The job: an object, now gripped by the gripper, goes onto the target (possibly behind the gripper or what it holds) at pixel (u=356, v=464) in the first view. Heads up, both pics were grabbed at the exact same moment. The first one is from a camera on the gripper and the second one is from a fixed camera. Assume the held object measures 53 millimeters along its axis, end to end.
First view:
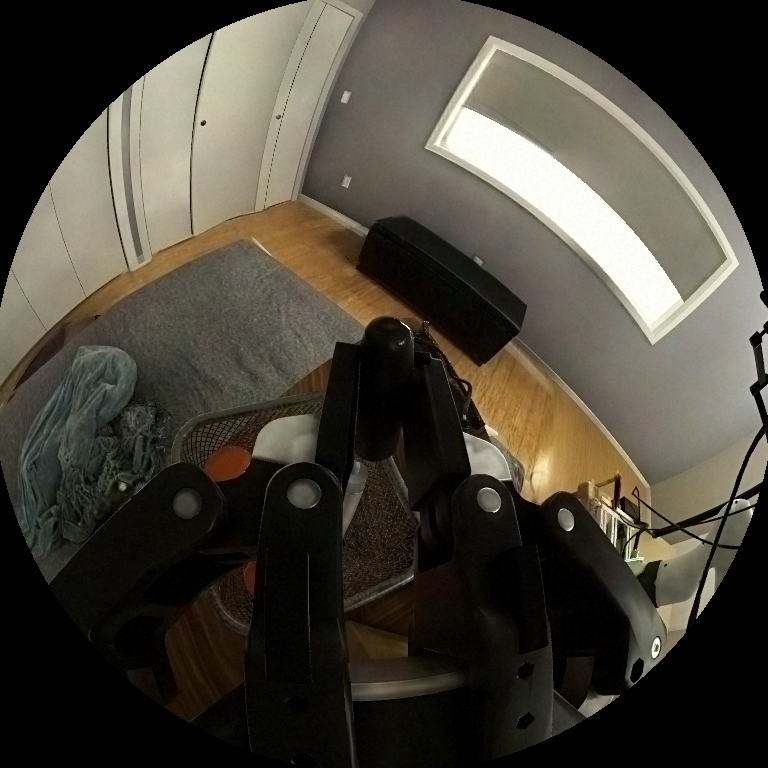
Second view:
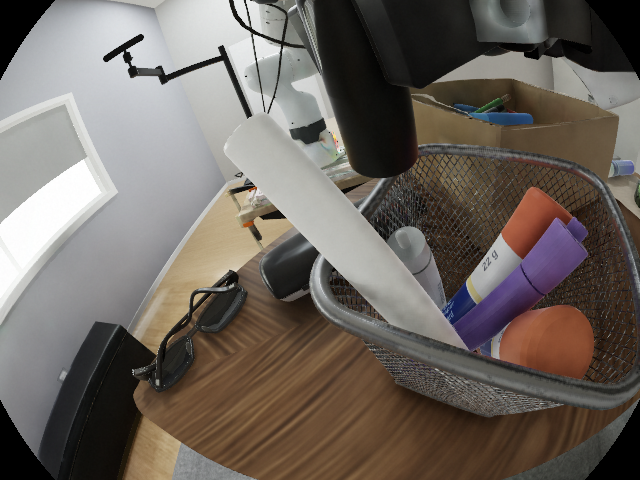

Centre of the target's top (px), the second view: (401, 231)
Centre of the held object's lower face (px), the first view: (373, 440)
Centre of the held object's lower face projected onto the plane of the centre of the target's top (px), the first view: (357, 460)

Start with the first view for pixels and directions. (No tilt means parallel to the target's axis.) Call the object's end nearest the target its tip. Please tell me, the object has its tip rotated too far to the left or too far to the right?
Too far to the right.

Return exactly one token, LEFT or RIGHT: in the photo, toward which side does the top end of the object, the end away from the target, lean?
LEFT

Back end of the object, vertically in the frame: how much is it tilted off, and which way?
10°, up

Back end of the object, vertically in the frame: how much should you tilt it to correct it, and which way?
10°, down
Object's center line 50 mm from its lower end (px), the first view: (389, 332)
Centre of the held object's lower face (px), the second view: (383, 154)
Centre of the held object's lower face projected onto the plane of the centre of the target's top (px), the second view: (395, 235)
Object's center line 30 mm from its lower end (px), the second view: (354, 42)

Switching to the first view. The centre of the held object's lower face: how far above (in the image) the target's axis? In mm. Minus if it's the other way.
2.3

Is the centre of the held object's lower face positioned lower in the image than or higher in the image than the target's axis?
Higher
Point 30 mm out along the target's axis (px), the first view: (374, 444)
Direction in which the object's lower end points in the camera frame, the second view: [0.32, 0.53, 0.79]
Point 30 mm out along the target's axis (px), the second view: (389, 144)
